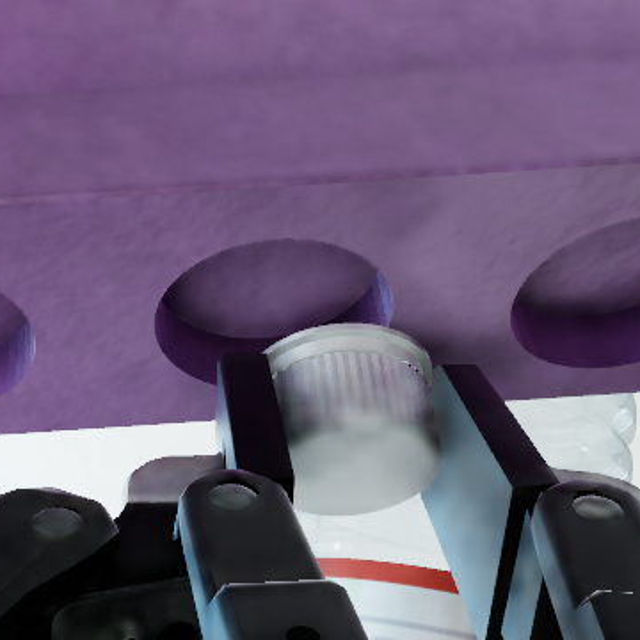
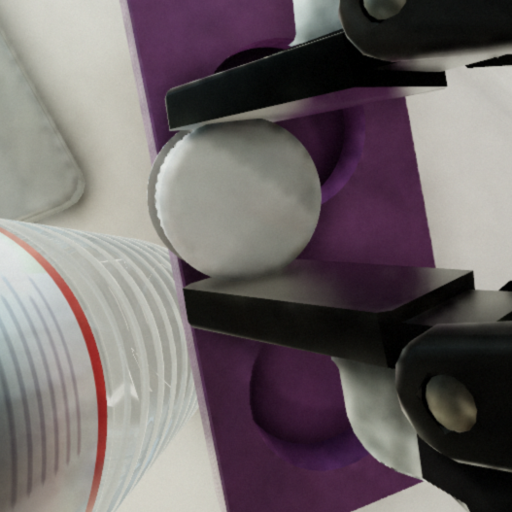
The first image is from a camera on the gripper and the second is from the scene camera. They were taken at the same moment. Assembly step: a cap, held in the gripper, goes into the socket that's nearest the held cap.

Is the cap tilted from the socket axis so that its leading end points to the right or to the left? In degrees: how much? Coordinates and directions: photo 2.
right, 0.6°

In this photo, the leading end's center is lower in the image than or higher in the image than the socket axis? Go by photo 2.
lower

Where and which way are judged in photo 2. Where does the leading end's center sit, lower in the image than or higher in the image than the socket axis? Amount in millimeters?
lower, 12.2 mm
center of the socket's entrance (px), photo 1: (273, 320)
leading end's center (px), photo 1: (337, 378)
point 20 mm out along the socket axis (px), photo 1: (290, 442)
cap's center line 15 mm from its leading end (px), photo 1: (349, 465)
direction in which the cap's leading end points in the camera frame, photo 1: [-0.03, -0.78, 0.62]
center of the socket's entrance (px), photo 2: (285, 125)
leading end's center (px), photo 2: (224, 192)
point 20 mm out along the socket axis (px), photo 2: (325, 120)
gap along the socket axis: 0.5 mm
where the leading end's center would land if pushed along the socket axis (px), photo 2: (223, 192)
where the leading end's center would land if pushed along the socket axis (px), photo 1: (336, 375)

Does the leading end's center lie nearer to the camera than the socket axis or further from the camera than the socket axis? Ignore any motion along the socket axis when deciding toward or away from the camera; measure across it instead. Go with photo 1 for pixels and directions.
further

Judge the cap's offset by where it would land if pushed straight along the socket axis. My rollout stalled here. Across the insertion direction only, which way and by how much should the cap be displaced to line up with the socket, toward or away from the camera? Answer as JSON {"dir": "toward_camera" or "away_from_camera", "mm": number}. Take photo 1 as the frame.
{"dir": "toward_camera", "mm": 15.0}
